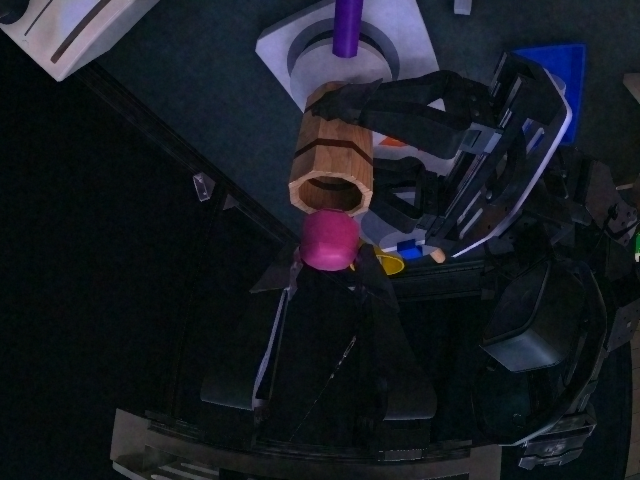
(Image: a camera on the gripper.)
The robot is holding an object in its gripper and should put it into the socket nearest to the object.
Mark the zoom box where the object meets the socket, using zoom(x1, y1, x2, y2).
zoom(260, 130, 420, 290)
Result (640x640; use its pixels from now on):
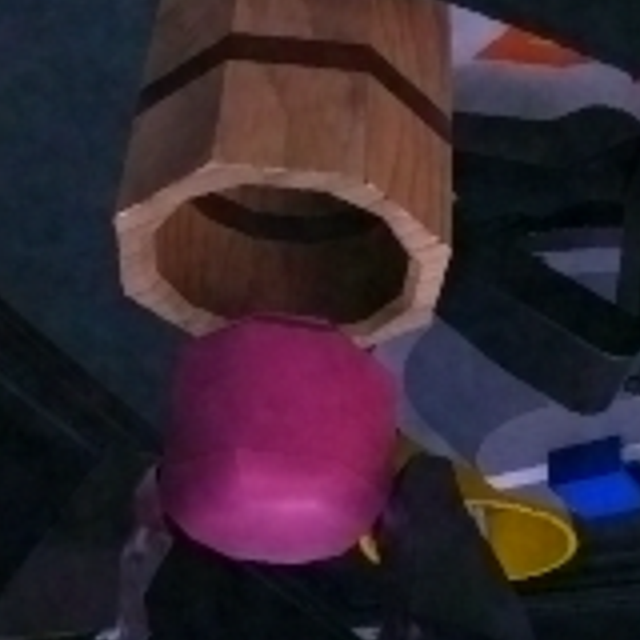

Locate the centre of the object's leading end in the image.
[285, 351]

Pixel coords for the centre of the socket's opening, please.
[278, 273]

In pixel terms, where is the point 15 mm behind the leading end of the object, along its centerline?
[275, 459]

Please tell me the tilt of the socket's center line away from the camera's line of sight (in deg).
55.3°

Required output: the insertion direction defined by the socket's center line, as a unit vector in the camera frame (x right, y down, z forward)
[0.10, -0.89, 0.44]

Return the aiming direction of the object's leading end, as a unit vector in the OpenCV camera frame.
[0.10, -0.90, 0.43]

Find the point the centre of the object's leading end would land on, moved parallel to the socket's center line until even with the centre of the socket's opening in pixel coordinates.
[291, 284]

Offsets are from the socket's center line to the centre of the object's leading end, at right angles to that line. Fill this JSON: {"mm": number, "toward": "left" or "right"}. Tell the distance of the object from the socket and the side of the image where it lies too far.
{"mm": 1.8, "toward": "right"}

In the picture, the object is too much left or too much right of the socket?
Too much right
